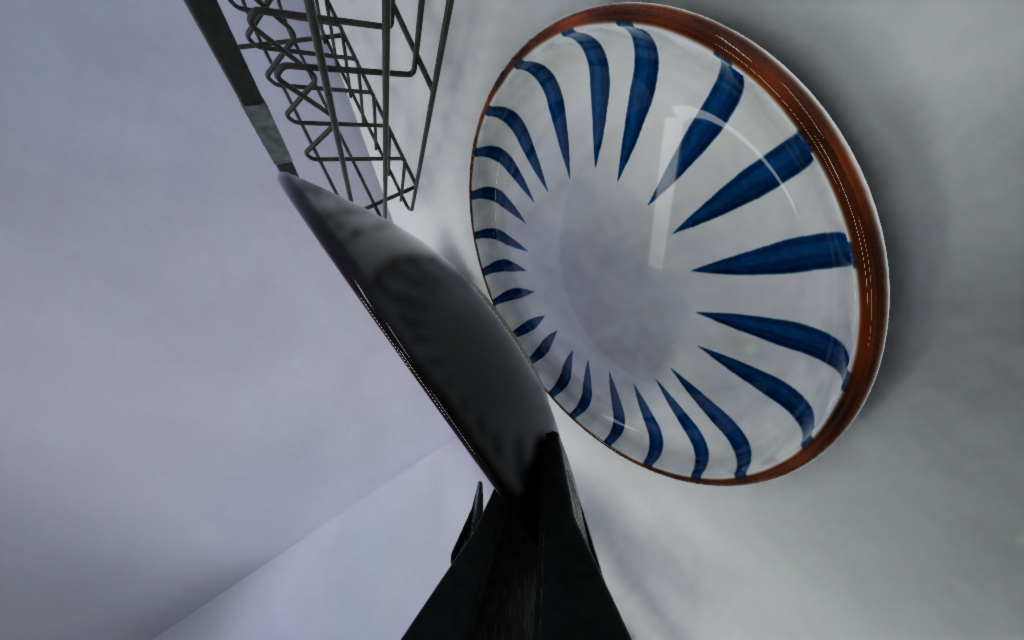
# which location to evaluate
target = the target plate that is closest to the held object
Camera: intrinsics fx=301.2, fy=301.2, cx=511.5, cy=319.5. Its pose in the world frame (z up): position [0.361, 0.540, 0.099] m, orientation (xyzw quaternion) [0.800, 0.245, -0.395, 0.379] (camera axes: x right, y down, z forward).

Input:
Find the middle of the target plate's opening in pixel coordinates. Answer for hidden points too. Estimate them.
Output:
(569, 296)

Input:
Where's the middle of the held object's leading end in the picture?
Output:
(484, 340)

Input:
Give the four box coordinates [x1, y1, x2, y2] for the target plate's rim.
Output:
[471, 23, 853, 480]

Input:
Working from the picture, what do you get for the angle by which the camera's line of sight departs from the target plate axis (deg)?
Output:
54.7

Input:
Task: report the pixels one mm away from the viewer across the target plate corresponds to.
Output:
1.2

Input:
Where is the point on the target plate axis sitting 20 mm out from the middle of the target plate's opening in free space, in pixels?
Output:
(538, 312)

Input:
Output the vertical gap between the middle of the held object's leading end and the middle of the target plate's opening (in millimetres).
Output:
39.6

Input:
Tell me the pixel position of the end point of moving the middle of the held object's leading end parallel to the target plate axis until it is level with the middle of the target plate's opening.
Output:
(540, 311)

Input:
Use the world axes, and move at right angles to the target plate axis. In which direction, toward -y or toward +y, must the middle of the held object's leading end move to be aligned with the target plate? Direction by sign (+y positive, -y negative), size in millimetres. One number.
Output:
+29.8

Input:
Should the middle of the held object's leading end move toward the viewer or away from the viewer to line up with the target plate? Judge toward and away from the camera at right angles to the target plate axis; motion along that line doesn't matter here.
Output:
Toward

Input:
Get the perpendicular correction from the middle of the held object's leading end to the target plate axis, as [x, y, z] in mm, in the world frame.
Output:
[15.6, 29.8, 0.0]

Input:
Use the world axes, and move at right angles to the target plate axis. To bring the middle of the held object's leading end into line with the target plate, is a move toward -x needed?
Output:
No

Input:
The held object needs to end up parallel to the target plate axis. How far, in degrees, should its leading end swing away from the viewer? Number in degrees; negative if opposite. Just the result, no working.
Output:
+4.2

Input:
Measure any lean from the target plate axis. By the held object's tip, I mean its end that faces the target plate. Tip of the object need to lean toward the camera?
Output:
No

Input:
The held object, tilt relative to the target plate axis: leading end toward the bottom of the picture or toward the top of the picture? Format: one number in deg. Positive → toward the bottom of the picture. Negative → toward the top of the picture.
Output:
-8.2

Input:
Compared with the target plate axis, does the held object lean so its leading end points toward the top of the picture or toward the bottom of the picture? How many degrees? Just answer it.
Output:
8.2° up

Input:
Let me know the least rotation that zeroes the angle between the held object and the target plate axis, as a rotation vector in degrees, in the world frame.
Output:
[-8, -5, 0]

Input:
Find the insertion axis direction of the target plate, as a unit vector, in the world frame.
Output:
[0.00, 0.00, -1.00]
